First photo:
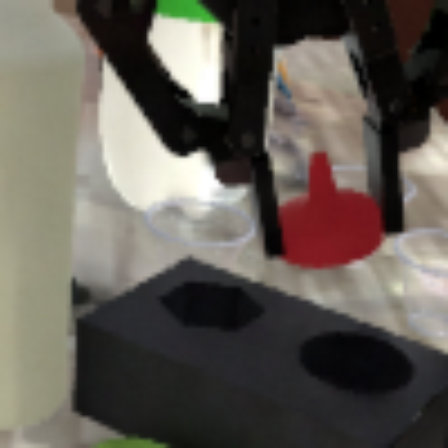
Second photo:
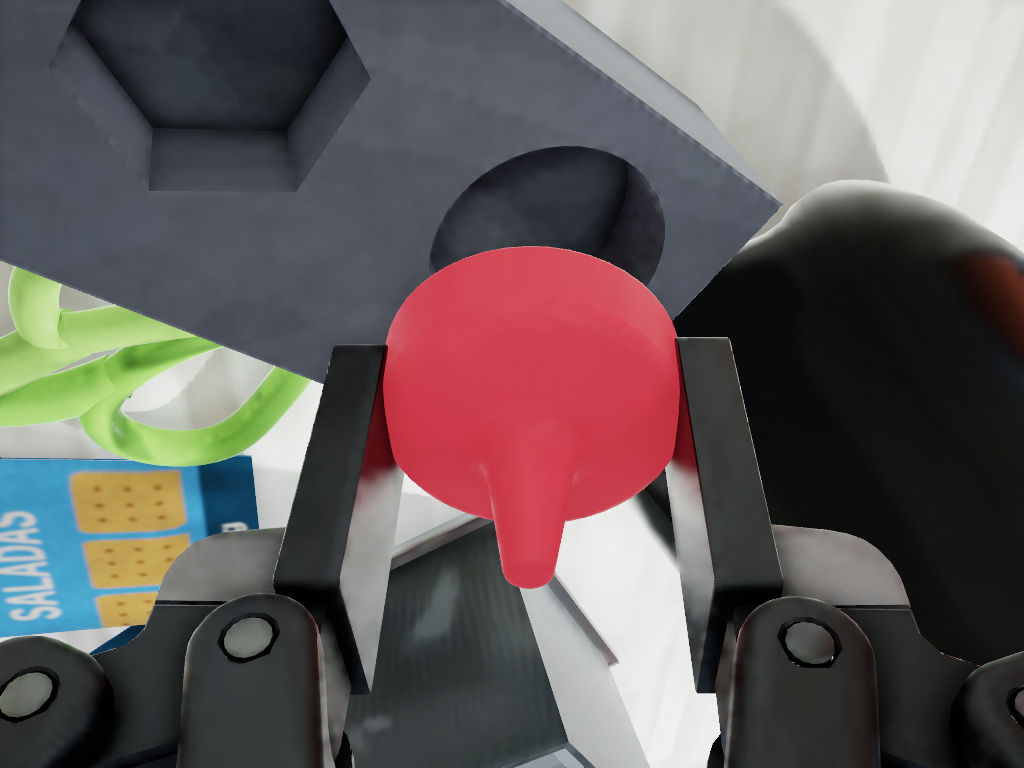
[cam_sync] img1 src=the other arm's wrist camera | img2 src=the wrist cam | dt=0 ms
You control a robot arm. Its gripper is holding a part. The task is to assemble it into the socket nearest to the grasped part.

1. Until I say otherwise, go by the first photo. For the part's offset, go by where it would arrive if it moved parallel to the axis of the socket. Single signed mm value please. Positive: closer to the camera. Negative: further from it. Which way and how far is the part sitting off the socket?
-8.0
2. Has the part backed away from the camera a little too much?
Yes
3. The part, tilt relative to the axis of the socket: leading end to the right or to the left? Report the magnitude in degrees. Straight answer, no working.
15° right
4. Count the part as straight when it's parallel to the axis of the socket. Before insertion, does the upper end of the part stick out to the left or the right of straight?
left
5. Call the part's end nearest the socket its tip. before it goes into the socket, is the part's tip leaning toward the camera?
no
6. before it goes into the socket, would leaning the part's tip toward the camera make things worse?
no
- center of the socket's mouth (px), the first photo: (356,361)
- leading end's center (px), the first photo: (328,241)
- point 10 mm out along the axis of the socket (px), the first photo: (360,337)
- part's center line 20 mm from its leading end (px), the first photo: (322,190)
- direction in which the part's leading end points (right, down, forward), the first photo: [0.15, 0.85, 0.50]
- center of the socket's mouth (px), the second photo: (549,257)
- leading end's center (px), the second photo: (531,367)
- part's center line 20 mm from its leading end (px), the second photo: (530,478)
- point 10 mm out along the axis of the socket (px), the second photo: (565,290)
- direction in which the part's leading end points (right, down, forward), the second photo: [0.03, -0.68, 0.73]
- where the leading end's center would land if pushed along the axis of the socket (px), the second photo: (467,206)
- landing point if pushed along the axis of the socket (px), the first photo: (311,342)
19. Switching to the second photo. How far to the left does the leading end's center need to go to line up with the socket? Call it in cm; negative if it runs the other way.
-0.92
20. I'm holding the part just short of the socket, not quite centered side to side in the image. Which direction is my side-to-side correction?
Rightward.
